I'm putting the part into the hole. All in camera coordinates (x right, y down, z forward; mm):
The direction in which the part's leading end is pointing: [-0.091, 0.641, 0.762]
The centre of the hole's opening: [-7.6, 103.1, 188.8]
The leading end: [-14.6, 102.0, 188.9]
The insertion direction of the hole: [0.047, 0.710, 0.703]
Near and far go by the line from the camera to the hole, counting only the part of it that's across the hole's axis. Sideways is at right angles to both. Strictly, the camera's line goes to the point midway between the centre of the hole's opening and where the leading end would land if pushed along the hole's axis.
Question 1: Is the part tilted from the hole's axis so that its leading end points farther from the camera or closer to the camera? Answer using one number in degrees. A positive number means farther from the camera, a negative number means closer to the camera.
+8

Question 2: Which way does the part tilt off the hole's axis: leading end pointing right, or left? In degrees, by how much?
Left, 6 degrees

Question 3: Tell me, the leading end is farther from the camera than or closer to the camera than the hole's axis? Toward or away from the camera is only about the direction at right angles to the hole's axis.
Farther

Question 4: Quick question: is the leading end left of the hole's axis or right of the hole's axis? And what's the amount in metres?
Left, 0.0063 m
